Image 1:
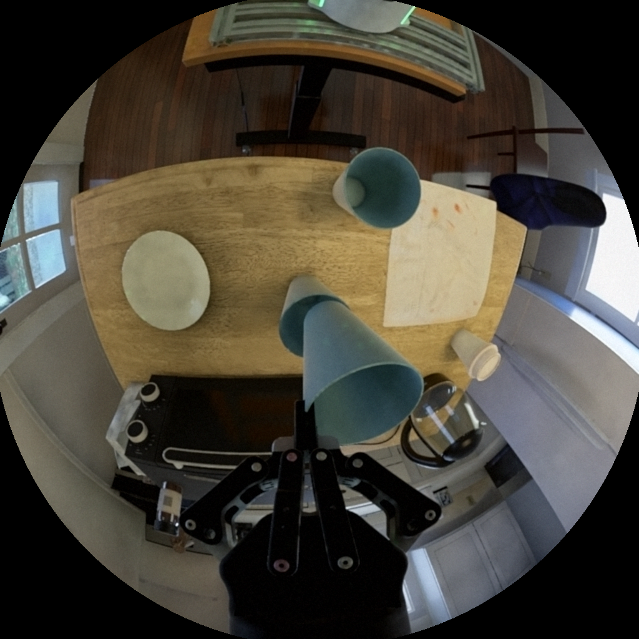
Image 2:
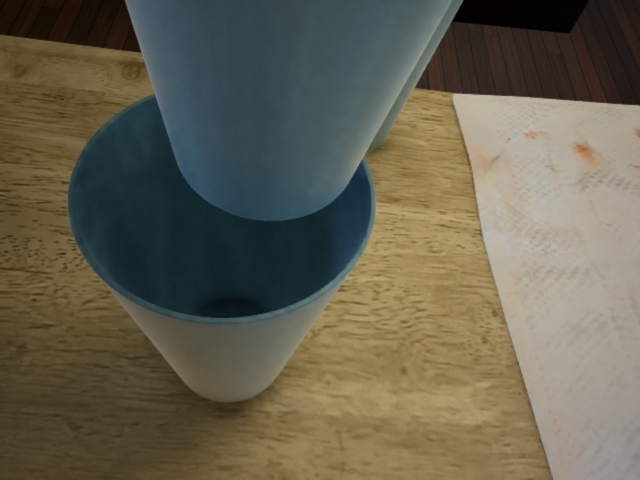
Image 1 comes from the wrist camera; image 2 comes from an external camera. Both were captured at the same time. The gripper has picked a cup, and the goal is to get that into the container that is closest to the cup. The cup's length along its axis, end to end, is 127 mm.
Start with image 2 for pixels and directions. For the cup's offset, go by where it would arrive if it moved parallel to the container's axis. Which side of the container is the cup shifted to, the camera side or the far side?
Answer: The far side, 10.5 mm.

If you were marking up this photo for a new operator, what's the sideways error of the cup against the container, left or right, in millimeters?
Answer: Right, 10.9 mm
